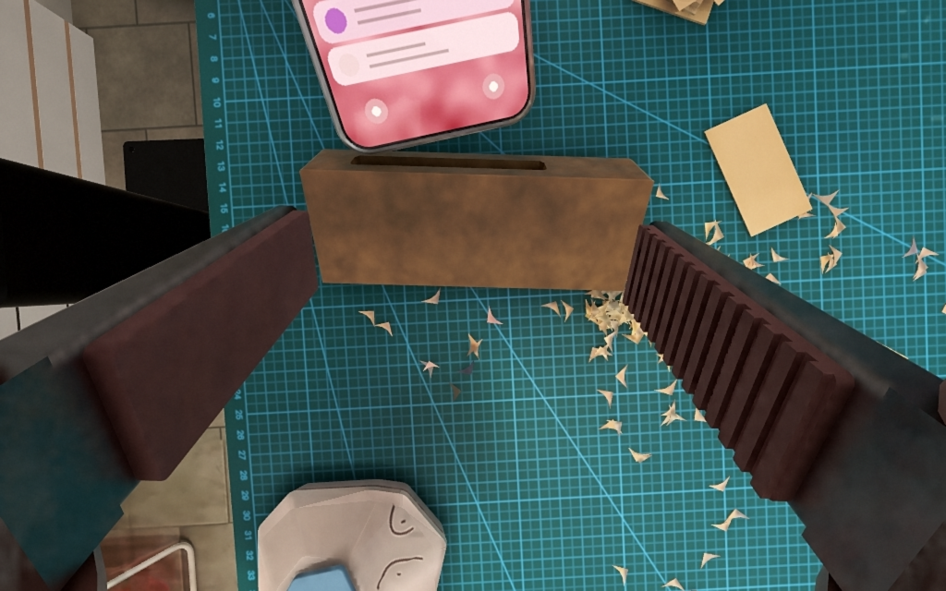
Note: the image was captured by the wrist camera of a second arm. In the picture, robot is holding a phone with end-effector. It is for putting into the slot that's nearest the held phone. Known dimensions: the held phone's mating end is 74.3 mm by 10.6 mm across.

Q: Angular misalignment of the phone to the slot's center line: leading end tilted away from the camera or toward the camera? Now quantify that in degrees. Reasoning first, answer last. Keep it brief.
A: If it were straight, the phone would be seen about 76° from end-on
It's seen about 76° from end-on
Its rear end leans 76 - 76 = 0°
Answer: 0°
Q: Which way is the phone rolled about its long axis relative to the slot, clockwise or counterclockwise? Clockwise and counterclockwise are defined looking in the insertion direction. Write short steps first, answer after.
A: Across its leading end, its midline runs from (362, 155) to (520, 121)
Matched to the slot, that would run from (363, 151) to (522, 124)
So it's rolled about 10° counterclockwise
Answer: Counterclockwise
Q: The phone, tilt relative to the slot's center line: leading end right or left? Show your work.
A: Leading end at (441, 137)
30 mm back along its center line: (424, 48)
If it were straight, that would be at (440, 47)
The difference has a component of 16.6 px left
At about 2.93 px/mm, that's 16.6 / 2.93 = 5.7 mm
Its rear end leans asin(5.7 / 30) = 11° that way, so its leading end points right
Answer: Right
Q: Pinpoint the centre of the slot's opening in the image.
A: (449, 162)
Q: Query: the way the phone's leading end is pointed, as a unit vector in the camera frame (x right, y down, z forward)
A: [0.16, 0.80, 0.57]
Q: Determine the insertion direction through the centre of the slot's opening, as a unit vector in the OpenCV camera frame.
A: [-0.03, 0.82, 0.57]
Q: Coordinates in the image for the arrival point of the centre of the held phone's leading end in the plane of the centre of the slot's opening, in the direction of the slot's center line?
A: (442, 160)
